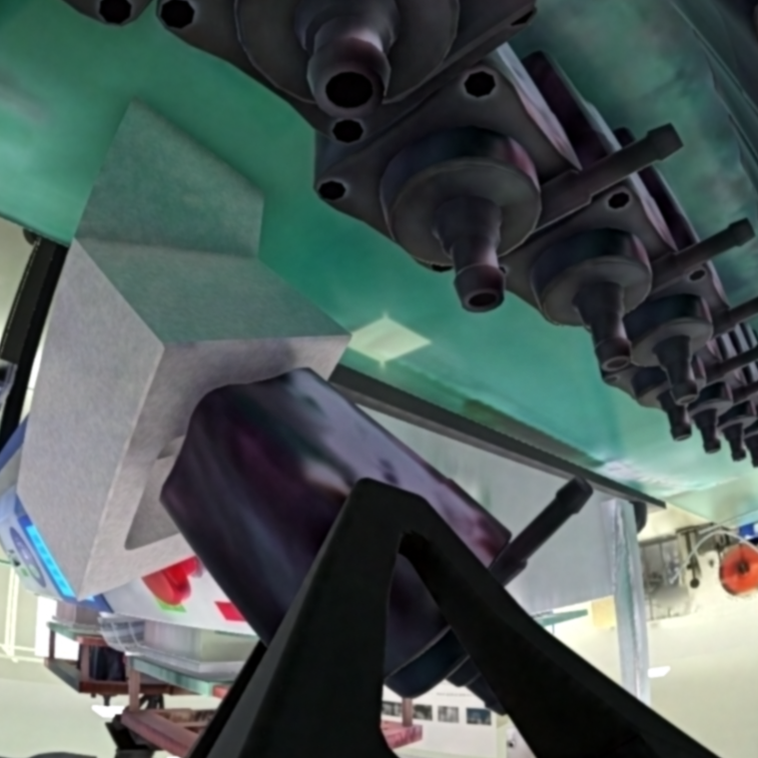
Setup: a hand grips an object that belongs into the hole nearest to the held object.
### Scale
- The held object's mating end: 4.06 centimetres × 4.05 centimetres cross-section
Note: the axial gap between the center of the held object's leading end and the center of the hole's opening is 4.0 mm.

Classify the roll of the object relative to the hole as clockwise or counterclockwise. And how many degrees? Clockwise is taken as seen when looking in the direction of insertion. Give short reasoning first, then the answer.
Across its leading end, its midline runs from (209, 483) to (264, 373)
Matched to the hole, that would run from (206, 485) to (268, 372)
So it's rolled about 4° counterclockwise
Final answer: counterclockwise, 4°
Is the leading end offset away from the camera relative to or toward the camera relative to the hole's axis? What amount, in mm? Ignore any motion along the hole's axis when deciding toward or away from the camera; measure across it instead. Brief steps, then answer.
Leading end at (234, 433), hole at (203, 484)
Gap along the axis ≈ 4.0 mm
Pushed straight in, it lands at (224, 422)
Its miss has a component of 32.4 px toward the camera
Scale that way ≈ 1.75 px/mm
Offset = 32.4 / 1.75 = 18.5 mm
Final answer: toward, 18.5 mm
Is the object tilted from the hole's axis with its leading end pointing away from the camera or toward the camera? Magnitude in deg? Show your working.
If it were straight, the object would be seen about 63° from end-on
It's seen about 66° from end-on
Its rear end leans 66 - 63 = 3° away from the camera, so its leading end points toward the camera
Final answer: toward, 3°
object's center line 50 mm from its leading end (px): (383, 587)
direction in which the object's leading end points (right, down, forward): [-0.69, -0.62, 0.38]
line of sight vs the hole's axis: 65°
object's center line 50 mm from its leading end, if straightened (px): (384, 586)
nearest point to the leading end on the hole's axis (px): (212, 494)
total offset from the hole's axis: 23.5 mm
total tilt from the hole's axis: 3°
